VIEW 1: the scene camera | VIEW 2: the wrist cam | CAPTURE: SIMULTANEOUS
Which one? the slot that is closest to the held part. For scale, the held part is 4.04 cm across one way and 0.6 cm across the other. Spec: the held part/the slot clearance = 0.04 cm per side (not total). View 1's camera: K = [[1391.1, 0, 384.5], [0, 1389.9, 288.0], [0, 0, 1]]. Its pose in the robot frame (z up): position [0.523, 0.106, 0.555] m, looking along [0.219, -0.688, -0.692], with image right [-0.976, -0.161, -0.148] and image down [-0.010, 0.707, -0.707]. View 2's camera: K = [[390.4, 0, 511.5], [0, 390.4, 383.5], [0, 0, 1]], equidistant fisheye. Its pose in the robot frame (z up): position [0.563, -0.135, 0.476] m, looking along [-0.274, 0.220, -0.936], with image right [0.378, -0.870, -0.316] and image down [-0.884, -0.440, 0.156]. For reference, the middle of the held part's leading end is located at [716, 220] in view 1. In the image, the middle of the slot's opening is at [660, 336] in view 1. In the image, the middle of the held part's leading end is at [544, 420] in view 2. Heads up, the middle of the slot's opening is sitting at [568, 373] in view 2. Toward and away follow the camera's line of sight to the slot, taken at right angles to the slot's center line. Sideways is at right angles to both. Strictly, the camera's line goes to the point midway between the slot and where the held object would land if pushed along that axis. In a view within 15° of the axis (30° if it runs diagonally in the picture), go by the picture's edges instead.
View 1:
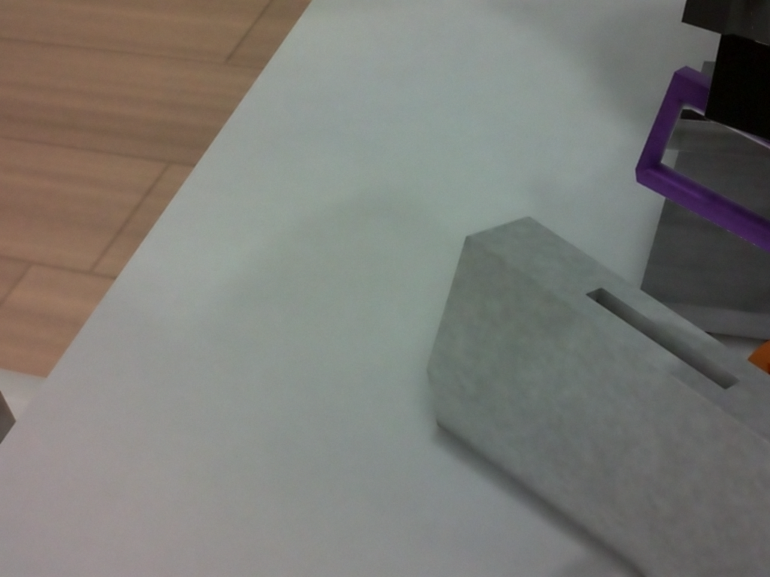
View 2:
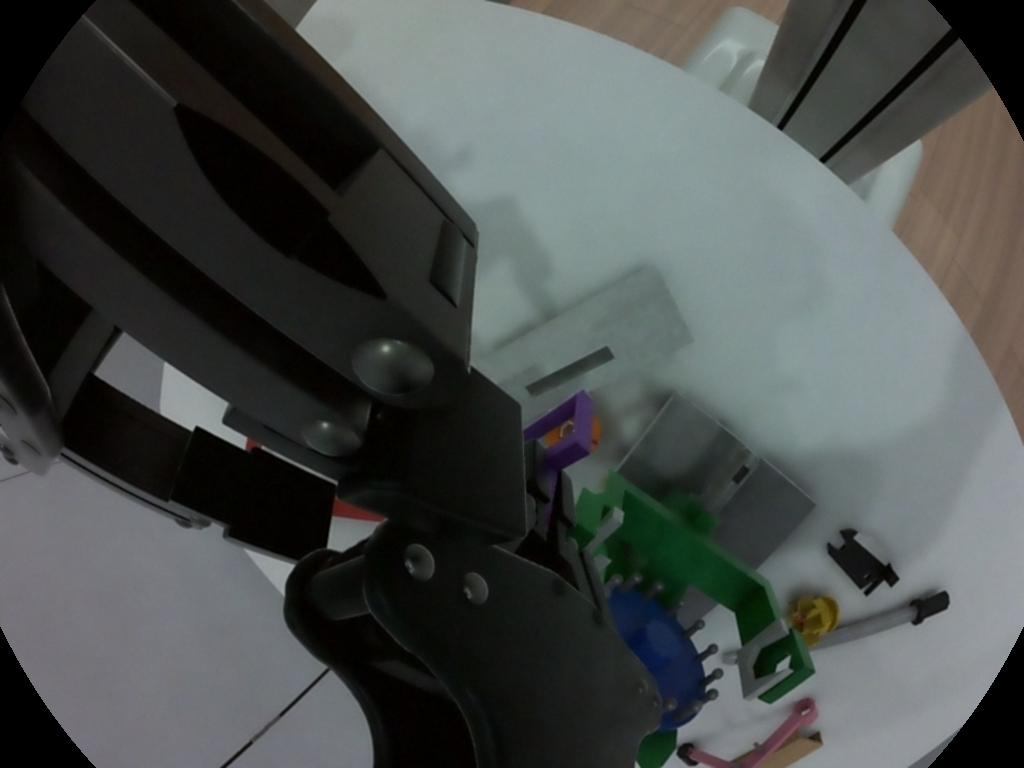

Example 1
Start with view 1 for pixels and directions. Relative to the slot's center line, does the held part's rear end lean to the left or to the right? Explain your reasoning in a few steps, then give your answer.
Leading end at [716, 220]
20 mm back along its center line: [753, 139]
If it were straight, that would be at [750, 138]
The difference has a component of 3.1 px to the right
At about 4.95 px/mm, that's 3.1 / 4.95 = 0.6 mm
Its rear end leans asin(0.6 / 20) = 2° that way, so its leading end points to the left
=> Right
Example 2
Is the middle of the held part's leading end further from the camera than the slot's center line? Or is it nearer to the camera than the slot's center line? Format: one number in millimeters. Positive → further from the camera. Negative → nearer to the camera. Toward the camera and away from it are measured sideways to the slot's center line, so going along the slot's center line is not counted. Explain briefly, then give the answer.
View 1: leading end at [716, 220], slot at [660, 336]
View 2: leading end at [544, 420], slot at [568, 373]
Let g be the gap along the axis, d the offset away from view 1's camera, and s the offset to the right in view 1
s ≈ 1.8 mm
In view 1 it looks 27.4 mm out along the axis: 0.87 g + 0.5 d = 27.4
In view 2 it looks -6.3 mm across the axis (right is positive): 0.88 d - 0.47 s = -6.3
Solving: g = 35.1 mm, d = -6.2 mm
=> -6.2
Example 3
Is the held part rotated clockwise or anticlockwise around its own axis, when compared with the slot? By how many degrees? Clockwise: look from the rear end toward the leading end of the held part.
11° anticlockwise
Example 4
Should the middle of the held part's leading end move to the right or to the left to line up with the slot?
Left
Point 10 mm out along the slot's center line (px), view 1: [675, 301]
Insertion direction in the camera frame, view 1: [-0.22, 0.82, 0.52]
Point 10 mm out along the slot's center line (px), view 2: [566, 386]
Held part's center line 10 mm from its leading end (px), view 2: [540, 439]
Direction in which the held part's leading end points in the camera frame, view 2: [0.20, -0.56, 0.80]
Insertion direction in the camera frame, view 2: [0.18, -0.54, 0.82]
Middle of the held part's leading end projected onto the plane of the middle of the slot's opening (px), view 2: [554, 368]
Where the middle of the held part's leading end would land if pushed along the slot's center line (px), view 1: [663, 351]
